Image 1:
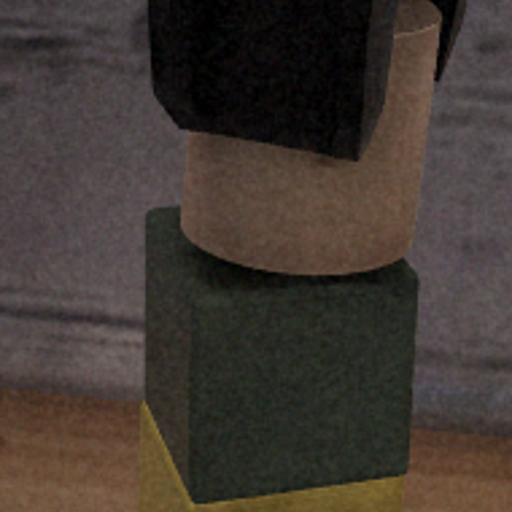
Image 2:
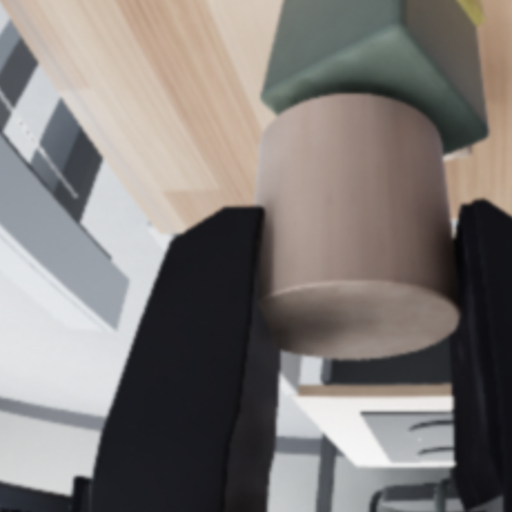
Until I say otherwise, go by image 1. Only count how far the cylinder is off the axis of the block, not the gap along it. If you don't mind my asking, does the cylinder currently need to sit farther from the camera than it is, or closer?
farther
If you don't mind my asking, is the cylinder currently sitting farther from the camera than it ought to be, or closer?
closer
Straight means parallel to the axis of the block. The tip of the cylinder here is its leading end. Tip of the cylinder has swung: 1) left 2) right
1
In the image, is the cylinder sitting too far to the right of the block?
Yes
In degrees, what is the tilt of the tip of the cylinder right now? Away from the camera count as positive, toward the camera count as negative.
-3°
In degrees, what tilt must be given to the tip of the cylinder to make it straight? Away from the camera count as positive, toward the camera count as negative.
+3°
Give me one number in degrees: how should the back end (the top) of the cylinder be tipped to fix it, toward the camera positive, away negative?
+3°
